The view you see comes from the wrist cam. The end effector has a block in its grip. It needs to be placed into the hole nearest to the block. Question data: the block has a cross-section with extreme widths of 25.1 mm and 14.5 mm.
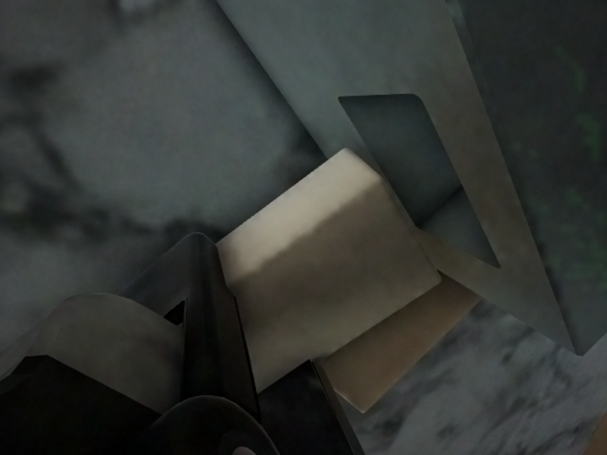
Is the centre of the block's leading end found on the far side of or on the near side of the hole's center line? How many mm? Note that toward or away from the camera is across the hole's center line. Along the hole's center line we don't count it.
8.7 mm to the far side
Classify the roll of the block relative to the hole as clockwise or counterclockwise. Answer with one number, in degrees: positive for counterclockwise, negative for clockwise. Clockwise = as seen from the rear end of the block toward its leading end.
-3
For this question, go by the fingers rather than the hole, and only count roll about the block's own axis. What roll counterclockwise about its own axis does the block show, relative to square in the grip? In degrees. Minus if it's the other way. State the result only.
-3
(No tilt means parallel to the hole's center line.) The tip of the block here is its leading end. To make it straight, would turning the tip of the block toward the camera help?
No
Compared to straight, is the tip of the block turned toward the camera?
Yes
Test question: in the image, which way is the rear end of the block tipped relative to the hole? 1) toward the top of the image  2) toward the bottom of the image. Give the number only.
1
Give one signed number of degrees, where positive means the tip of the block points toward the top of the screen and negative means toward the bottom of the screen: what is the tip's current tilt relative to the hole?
-8
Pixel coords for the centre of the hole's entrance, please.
[417, 181]
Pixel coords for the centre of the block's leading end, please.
[396, 214]
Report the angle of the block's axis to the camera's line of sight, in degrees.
84
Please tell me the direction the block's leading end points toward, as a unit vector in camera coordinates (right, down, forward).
[0.80, -0.58, -0.13]
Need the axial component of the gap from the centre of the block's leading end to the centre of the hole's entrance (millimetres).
3.1
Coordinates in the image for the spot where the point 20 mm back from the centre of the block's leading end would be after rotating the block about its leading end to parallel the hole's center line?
[308, 294]
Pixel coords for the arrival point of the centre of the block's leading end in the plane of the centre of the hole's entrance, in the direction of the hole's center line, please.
[409, 201]
